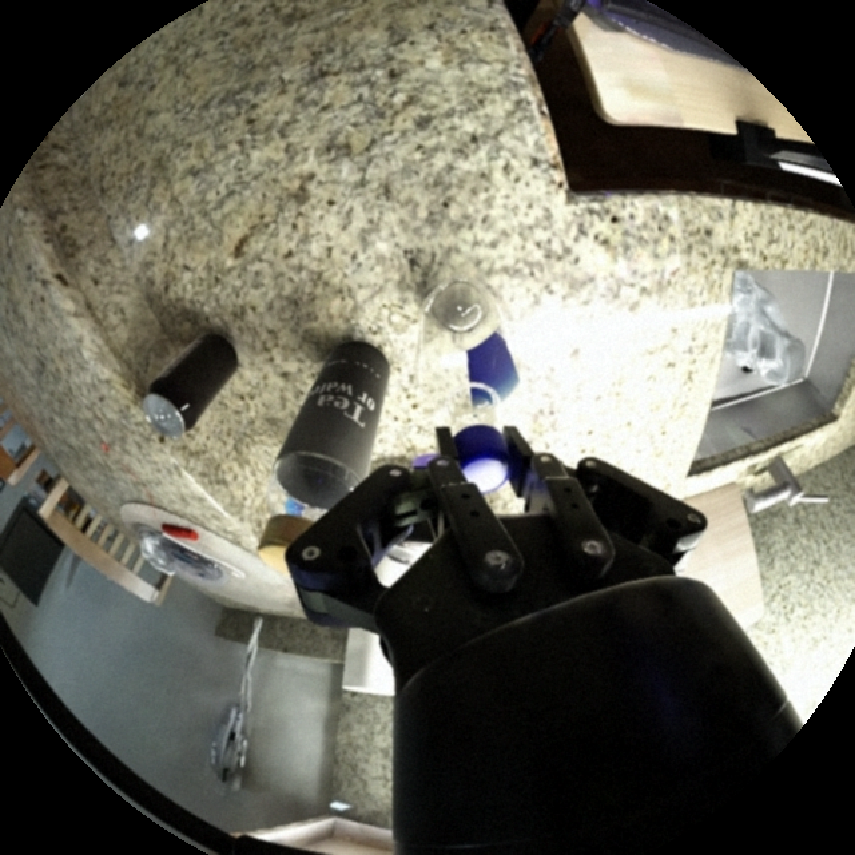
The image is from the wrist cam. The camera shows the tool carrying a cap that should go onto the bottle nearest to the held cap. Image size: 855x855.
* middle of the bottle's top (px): (474, 430)
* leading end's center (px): (476, 448)
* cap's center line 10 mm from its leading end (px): (480, 461)
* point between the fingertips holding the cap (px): (474, 444)
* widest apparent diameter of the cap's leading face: 59 px
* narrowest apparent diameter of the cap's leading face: 44 px
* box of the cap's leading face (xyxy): [447, 424, 505, 469]
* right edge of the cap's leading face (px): (505, 443)
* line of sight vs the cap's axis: 41 degrees
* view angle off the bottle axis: 42 degrees
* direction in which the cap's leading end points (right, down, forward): [-0.04, -0.59, 0.80]
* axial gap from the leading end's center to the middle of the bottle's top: 10.7 mm
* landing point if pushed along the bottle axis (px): (475, 433)
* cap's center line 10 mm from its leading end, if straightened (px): (478, 462)
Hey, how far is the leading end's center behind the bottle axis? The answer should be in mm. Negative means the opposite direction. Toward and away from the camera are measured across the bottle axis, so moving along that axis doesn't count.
2.2
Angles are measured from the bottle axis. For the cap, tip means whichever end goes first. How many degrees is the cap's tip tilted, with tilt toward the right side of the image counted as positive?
-5°
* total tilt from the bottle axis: 7 degrees
